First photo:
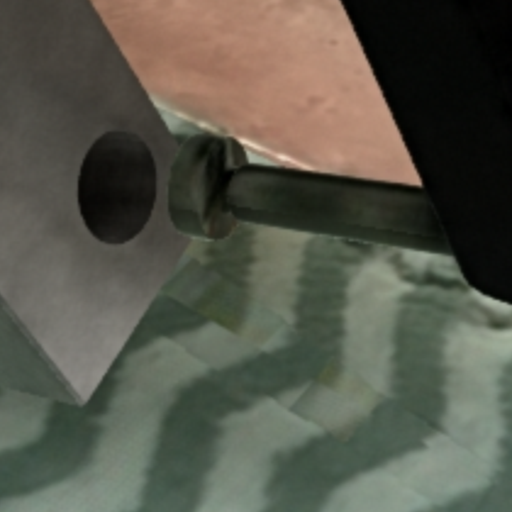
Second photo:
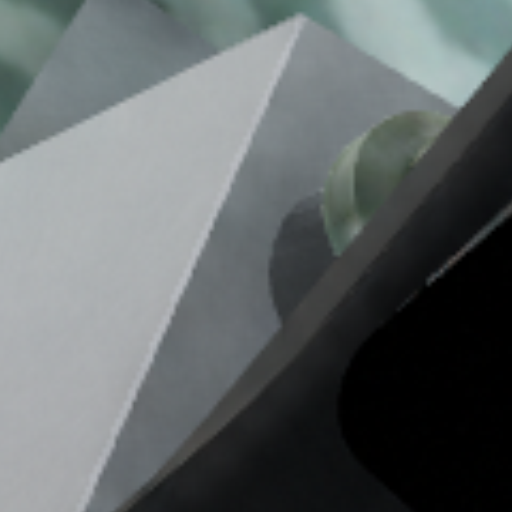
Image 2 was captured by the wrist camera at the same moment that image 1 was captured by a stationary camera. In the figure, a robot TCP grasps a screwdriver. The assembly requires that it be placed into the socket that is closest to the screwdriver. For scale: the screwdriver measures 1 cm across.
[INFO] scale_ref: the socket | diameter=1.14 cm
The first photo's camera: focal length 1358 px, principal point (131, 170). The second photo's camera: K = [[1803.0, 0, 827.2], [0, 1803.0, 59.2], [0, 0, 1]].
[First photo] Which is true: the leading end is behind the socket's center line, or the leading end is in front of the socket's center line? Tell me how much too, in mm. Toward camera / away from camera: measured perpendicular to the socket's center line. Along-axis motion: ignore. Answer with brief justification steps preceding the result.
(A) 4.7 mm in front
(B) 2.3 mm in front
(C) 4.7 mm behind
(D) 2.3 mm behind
The first photo: leading end at (188, 183), socket at (118, 187)
The second photo: leading end at (399, 221), socket at (362, 276)
Let g be the gap along the axis, d the offset away from the first photo's camera, and s the offset downward in the first photo
s ≈ -0.9 mm
In the first photo it looks 6.7 mm out along the axis: 0.73 g + 0.68 d = 6.7
In the second photo it looks -2.3 mm across the axis (down is positive): -1.0 d - 0.02 s = -2.3
Solving: g = 7.0 mm, d = 2.3 mm
Final answer: D
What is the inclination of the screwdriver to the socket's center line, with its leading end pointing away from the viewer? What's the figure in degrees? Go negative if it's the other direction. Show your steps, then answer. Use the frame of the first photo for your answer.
Leading end at (188, 183)
20 mm back along its center line: (381, 212)
If it were straight, that would be at (365, 199)
The difference has a component of 19.9 px away from the viewer
At about 6.19 px/mm, that's 19.9 / 6.19 = 3.2 mm
Its back end leans asin(3.2 / 20) = 9° that way, so its leading end points toward the viewer
Final answer: -9
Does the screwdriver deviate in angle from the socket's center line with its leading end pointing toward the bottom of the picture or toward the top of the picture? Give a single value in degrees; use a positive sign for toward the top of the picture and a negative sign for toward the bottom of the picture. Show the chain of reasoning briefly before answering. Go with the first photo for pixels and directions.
Leading end at (188, 183)
20 mm back along its center line: (381, 212)
If it were straight, that would be at (365, 199)
The difference has a component of 12.3 px toward the bottom of the picture
At about 11.43 px/mm, that's 12.3 / 11.43 = 1.1 mm
Its back end leans asin(1.1 / 20) = 3° that way, so its leading end points toward the top of the picture
Final answer: 3
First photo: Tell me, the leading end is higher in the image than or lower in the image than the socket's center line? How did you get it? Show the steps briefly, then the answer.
Leading end at (188, 183), socket at (118, 187)
Gap along the axis ≈ 6.9 mm
Pushed straight in, it lands at (135, 179)
Its miss has a component of 9.2 px toward the top of the picture
Scale that way ≈ 10.08 px/mm
Offset = 9.2 / 10.08 = 0.9 mm
Final answer: higher
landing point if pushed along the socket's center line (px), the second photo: (337, 240)
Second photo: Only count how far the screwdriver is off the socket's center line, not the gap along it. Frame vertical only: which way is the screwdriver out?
Toward the top
